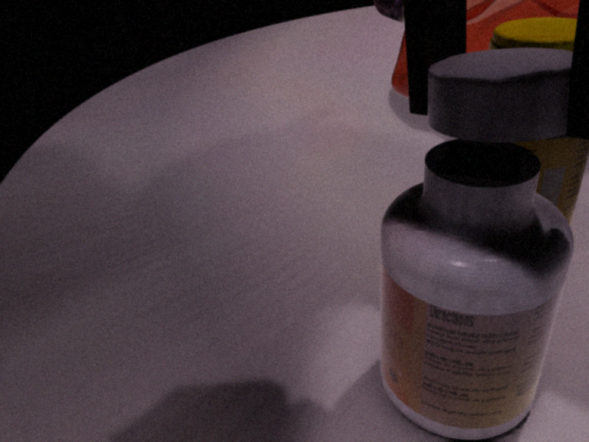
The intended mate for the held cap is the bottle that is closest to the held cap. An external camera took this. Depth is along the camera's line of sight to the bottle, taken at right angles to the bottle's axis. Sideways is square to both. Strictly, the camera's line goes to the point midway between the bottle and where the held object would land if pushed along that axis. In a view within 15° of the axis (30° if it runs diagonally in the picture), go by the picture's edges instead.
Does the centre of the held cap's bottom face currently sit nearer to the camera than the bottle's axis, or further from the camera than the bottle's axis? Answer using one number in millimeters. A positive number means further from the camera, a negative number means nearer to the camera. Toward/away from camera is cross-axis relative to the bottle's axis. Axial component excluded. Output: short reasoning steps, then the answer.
Bottom at (502, 117), bottle at (480, 160)
Gap along the axis ≈ 11.9 mm
Pushed straight on, it lands at (496, 156)
Its miss has a component of 4.8 px further from the camera
Scale that way ≈ 1.58 px/mm
Offset = 4.8 / 1.58 = 3.0 mm
So: 3.0
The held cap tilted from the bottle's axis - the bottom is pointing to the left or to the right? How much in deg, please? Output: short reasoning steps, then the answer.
Bottom at (502, 117)
10 mm back along its center line: (505, 80)
If it were straight, that would be at (507, 81)
The difference has a component of 2.6 px to the left
At about 4.12 px/mm, that's 2.6 / 4.12 = 0.6 mm
Its top leans asin(0.6 / 10) = 3° that way, so its bottom points to the right
So: right, 3°
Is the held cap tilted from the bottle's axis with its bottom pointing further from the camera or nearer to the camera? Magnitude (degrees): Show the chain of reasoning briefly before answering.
Bottom at (502, 117)
10 mm back along its center line: (505, 80)
If it were straight, that would be at (507, 81)
The difference has a component of 1.0 px further from the camera
At about 1.26 px/mm, that's 1.0 / 1.26 = 0.8 mm
Its top leans asin(0.8 / 10) = 5° that way, so its bottom points nearer to the camera
So: nearer, 5°
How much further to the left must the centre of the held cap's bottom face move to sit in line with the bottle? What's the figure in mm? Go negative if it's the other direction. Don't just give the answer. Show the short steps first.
Bottom at (502, 117), bottle at (480, 160)
Gap along the axis ≈ 11.9 mm
Pushed straight on, it lands at (496, 156)
Its miss has a component of 15.1 px to the right
Scale that way ≈ 3.76 px/mm
Offset = 15.1 / 3.76 = 4.0 mm
So: 4.0
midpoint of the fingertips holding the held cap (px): (508, 115)
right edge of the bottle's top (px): (541, 165)
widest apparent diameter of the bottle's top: 116 px
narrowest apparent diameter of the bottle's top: 49 px
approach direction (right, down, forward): [0.09, 0.83, 0.55]
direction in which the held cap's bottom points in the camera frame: [0.12, 0.88, 0.46]
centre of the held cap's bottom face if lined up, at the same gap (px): (485, 120)
